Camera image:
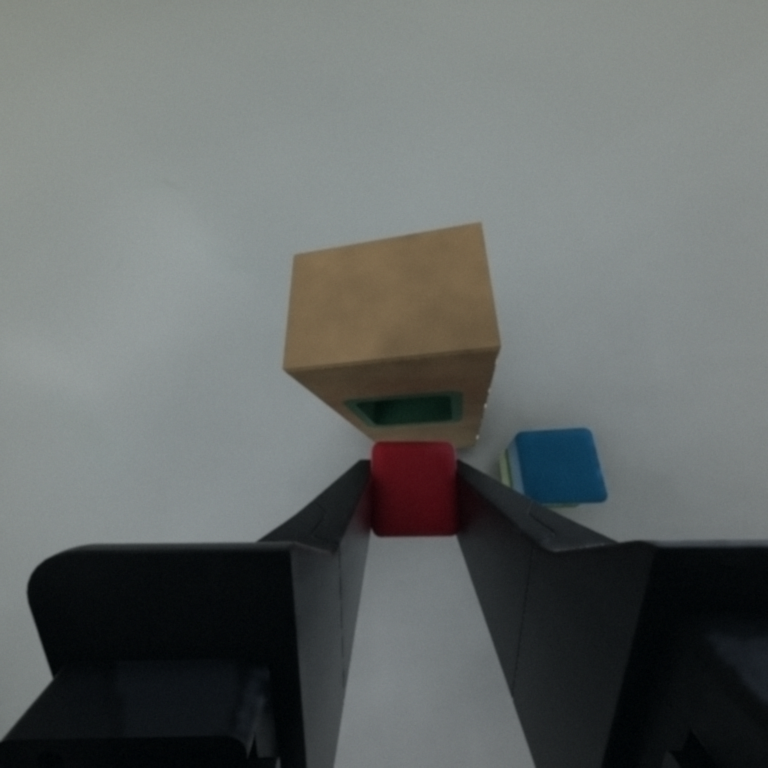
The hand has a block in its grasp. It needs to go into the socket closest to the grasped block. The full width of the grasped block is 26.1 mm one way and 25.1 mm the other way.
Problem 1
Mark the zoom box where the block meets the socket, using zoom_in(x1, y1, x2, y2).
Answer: zoom_in(300, 310, 530, 540)
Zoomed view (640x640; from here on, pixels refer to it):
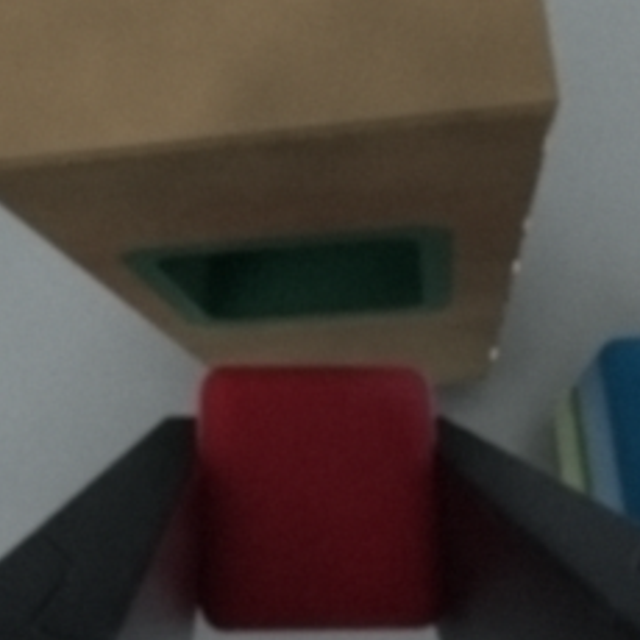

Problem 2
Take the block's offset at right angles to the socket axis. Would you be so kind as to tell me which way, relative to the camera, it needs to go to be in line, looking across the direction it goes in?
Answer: Toward the camera

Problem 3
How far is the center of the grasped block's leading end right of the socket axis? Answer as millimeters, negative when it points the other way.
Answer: 0

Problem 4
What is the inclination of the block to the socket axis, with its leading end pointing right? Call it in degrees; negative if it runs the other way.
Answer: 1

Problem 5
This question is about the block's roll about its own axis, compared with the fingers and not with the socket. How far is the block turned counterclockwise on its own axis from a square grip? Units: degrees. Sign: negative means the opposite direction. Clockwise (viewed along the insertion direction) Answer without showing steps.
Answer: -3

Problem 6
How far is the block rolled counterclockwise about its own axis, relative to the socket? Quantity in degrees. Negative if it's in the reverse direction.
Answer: -16

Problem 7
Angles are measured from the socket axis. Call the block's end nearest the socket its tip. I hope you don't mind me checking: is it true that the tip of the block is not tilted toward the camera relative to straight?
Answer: No
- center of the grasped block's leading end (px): (302, 374)
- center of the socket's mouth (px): (300, 285)
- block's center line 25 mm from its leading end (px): (308, 601)
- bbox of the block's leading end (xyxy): [197, 362, 432, 384]
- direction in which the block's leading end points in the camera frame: [0.00, -0.96, 0.27]
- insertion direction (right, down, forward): [-0.02, -0.93, 0.36]
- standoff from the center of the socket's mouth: 10 mm
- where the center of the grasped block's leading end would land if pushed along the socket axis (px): (299, 292)
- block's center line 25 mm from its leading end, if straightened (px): (312, 603)
